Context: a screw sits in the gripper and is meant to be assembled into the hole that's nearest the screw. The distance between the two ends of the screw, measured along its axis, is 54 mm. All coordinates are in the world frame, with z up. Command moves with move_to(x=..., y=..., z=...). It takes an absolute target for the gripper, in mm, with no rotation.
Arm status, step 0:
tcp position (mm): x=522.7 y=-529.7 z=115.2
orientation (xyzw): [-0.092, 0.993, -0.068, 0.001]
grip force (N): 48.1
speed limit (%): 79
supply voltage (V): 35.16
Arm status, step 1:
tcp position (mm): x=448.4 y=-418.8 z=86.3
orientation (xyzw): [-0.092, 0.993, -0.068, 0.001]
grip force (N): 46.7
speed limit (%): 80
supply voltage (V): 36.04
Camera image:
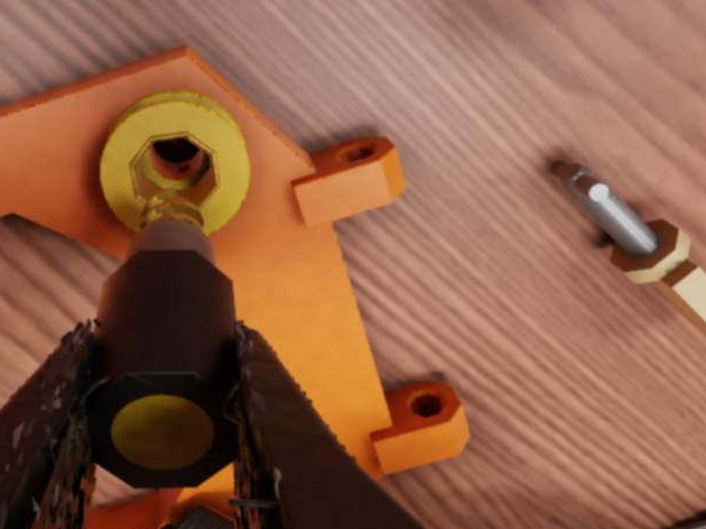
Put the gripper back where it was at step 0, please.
move_to(x=522.7, y=-529.7, z=115.2)
